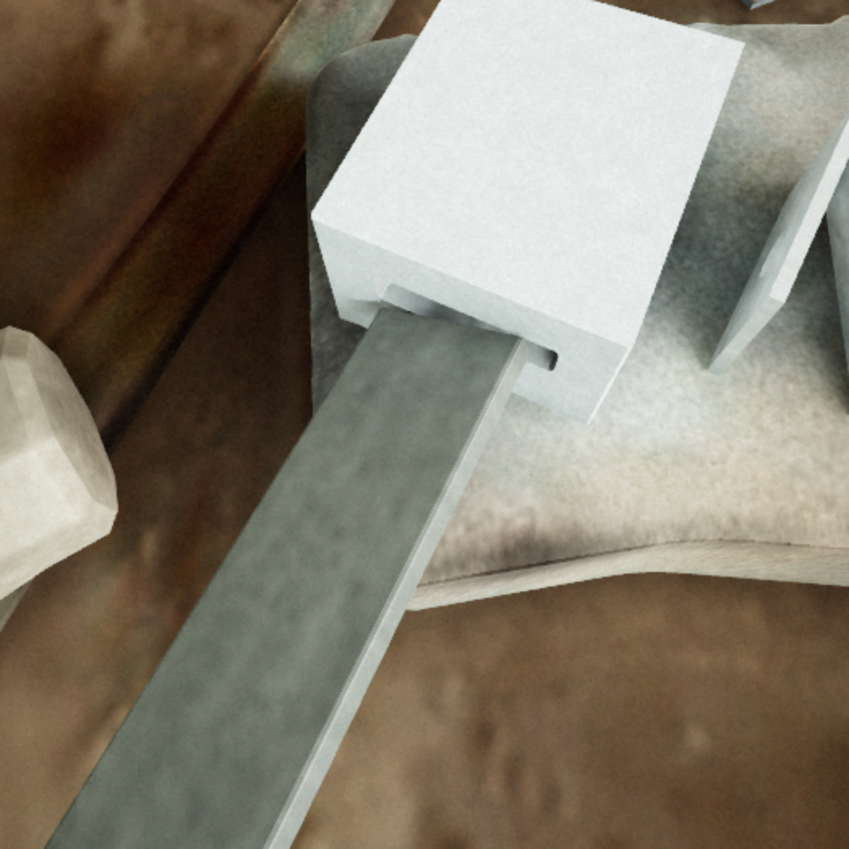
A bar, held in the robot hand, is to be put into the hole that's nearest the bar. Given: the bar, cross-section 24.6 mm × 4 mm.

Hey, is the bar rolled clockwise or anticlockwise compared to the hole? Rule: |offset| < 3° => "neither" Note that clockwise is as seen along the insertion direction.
anticlockwise
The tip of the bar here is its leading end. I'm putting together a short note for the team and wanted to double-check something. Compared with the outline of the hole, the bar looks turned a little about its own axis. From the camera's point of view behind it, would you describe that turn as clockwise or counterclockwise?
Counterclockwise
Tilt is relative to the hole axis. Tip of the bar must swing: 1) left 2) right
1
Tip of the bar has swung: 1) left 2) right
2
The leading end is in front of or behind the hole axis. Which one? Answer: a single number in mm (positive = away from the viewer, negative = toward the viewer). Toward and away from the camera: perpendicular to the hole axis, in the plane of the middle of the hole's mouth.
1
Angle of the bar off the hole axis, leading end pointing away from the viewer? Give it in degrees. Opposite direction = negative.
6
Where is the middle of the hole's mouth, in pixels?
(462, 323)
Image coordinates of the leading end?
(452, 327)
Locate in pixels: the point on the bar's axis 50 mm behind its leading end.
(263, 666)
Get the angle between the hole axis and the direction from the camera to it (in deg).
69°
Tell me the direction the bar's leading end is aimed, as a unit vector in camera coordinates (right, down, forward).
[0.49, -0.72, 0.49]
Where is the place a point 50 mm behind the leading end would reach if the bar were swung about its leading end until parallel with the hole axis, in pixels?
(283, 678)
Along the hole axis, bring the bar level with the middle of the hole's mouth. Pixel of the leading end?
(454, 323)
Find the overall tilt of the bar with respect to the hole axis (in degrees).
7°
